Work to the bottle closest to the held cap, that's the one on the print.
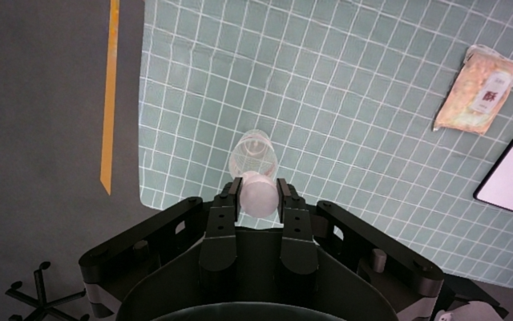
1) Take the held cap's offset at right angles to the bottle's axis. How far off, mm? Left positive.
-8.0 mm

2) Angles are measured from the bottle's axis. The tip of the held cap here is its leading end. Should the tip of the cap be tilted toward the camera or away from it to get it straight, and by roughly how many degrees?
Toward the camera, 6°
